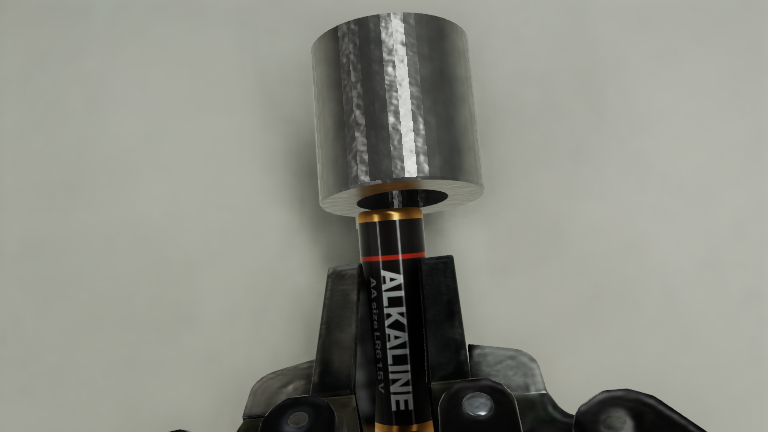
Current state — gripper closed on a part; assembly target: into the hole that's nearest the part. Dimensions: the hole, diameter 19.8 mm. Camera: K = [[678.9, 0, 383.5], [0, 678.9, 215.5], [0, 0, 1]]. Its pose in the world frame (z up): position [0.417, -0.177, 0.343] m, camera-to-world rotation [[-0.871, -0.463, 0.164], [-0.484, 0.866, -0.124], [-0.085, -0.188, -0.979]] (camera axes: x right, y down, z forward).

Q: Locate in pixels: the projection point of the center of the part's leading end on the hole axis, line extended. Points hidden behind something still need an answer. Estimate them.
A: [402, 206]
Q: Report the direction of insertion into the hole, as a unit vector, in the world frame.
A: [0.55, -0.83, 0.00]
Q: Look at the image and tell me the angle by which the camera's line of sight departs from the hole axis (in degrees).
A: 78
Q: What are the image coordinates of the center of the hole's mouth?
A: [402, 200]
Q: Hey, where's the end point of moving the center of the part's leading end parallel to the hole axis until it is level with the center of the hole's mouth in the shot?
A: [389, 203]
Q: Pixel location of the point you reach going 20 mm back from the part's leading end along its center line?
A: [397, 303]
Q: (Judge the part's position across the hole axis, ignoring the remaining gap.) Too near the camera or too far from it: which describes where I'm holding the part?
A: Too far from it.
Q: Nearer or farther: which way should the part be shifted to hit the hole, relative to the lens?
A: Nearer
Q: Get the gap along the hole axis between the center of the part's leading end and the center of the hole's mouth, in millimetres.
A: 1
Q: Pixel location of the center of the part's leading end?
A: [389, 209]
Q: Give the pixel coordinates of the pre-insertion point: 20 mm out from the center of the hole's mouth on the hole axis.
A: [410, 295]
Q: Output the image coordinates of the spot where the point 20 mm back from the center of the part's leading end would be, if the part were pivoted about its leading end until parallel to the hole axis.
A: [397, 303]
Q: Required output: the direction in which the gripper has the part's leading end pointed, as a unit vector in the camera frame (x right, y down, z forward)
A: [-0.08, -1.00, 0.03]
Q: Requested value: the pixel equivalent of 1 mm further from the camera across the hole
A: 1.0
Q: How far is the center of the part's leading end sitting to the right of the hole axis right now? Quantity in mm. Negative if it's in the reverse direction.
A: -3
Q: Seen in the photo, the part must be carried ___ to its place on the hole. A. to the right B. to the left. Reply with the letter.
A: A
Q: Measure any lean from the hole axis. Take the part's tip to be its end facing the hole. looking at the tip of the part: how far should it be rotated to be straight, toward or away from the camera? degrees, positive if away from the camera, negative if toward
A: +10°
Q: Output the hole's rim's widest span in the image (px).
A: 92
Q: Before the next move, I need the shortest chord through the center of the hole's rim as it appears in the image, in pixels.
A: 20
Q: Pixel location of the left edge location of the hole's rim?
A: [355, 204]
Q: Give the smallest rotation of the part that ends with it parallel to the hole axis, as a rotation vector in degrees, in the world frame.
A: [8, 5, 1]
